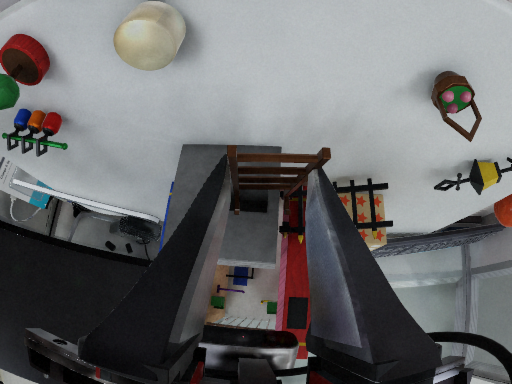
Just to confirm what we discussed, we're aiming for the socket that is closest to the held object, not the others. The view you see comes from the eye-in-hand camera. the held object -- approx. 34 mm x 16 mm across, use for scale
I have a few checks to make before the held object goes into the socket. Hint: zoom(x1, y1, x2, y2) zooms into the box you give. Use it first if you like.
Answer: zoom(170, 90, 370, 290)
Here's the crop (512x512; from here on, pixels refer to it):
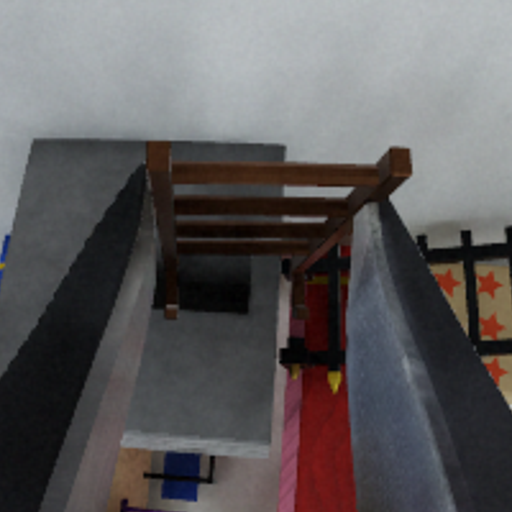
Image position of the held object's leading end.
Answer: (234, 288)
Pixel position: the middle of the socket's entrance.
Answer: (183, 278)
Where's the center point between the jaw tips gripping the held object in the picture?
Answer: (267, 184)
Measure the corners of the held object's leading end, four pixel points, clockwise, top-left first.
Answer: (166, 257), (301, 258), (303, 318), (165, 318)
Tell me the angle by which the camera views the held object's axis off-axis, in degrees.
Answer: 9°
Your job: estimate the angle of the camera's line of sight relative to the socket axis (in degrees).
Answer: 21°
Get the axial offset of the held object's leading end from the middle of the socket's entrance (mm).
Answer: 11.9 mm
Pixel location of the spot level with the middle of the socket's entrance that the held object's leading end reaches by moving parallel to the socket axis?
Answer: (236, 303)
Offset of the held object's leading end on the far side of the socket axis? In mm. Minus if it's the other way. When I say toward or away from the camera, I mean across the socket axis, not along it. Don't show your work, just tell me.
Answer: -10.2
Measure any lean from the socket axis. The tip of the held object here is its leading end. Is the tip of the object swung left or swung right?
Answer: It's swung left.
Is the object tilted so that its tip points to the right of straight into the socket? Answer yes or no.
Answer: no
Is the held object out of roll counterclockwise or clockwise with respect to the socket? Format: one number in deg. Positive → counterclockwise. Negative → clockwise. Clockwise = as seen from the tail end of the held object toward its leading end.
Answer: 5
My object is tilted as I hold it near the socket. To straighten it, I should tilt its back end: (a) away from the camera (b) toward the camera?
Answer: a
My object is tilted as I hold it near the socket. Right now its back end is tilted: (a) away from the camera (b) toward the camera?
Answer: b
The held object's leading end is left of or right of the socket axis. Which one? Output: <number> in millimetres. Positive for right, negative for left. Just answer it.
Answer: 12.3
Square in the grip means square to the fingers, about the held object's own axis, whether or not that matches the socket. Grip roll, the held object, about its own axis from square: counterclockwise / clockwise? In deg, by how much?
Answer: Counterclockwise, 5°
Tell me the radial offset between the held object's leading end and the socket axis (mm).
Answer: 16.0 mm
